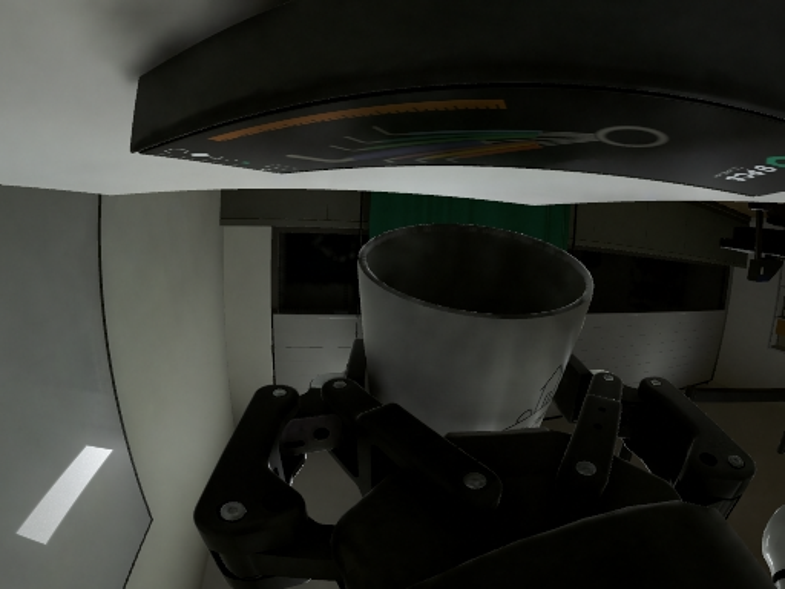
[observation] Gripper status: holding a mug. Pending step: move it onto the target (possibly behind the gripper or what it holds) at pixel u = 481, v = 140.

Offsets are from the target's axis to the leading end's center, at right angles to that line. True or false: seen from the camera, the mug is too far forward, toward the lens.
False

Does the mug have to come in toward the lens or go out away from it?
in

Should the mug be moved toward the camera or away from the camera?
toward the camera

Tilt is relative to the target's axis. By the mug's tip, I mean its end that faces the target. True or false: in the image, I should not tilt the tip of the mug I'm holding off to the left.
False

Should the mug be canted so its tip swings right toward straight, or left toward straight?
Left

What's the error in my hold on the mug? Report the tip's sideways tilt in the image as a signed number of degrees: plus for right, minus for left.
3°

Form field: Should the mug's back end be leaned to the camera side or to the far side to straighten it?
The back end should be leaned 17° to the camera side.

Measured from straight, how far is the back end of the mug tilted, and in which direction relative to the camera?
17°, away from the camera

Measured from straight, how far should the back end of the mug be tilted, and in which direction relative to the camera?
17°, toward the camera
